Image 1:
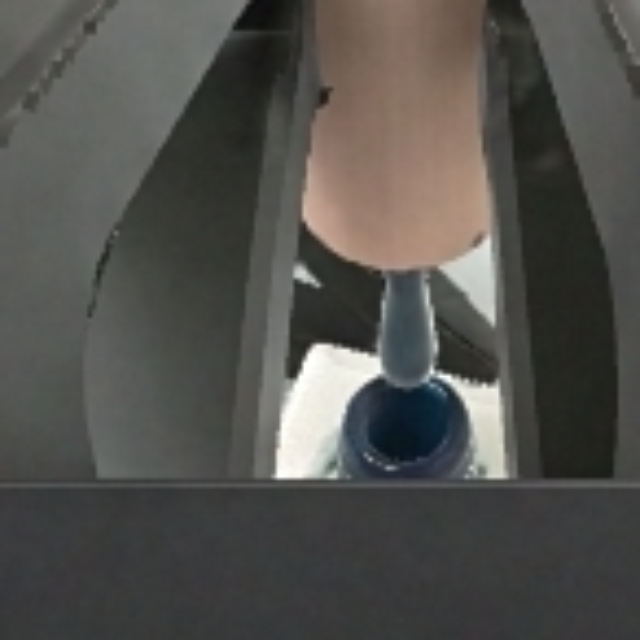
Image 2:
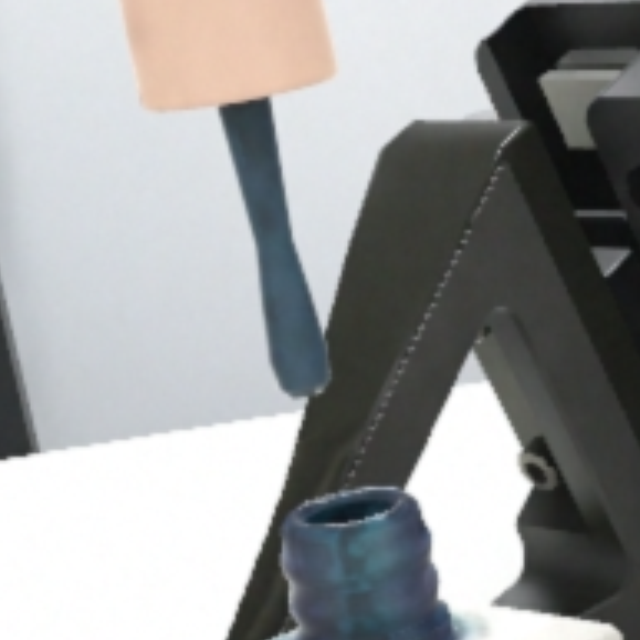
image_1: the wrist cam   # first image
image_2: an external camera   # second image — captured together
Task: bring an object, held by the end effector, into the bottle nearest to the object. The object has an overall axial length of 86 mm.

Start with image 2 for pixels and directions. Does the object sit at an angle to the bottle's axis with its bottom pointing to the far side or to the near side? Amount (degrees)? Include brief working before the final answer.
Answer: Bottom at (307, 394)
20 mm back along its center line: (254, 153)
If it were straight, that would be at (260, 152)
The difference has a component of 0.6 px to the far side
At about 1.75 px/mm, that's 0.6 / 1.75 = 0.3 mm
Its tail end leans asin(0.3 / 20) = 1° that way, so its bottom points to the near side
Final answer: 1° to the near side

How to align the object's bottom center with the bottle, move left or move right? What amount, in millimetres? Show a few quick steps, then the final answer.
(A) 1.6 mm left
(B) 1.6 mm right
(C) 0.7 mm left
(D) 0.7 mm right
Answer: Bottom at (307, 394), bottle at (348, 507)
Gap along the axis ≈ 9.8 mm
Pushed straight in, it lands at (329, 508)
Its miss has a component of 19.2 px left
Scale that way ≈ 12.38 px/mm
Offset = 19.2 / 12.38 = 1.6 mm
Final answer: B

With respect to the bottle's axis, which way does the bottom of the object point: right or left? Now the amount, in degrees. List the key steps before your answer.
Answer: Bottom at (307, 394)
20 mm back along its center line: (254, 153)
If it were straight, that would be at (260, 152)
The difference has a component of 5.2 px left
At about 12.87 px/mm, that's 5.2 / 12.87 = 0.4 mm
Its tail end leans asin(0.4 / 20) = 1° that way, so its bottom points right
Final answer: 1° right
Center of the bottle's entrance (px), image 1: (406, 419)
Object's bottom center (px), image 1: (407, 372)
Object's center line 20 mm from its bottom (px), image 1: (404, 227)
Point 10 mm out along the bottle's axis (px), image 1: (405, 353)
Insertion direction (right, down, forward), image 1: [0.01, 0.73, 0.68]
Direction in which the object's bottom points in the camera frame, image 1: [0.01, 0.71, 0.70]
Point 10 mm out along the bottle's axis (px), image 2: (326, 391)
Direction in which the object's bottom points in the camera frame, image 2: [0.15, 0.96, 0.25]
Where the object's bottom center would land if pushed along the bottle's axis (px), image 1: (408, 436)
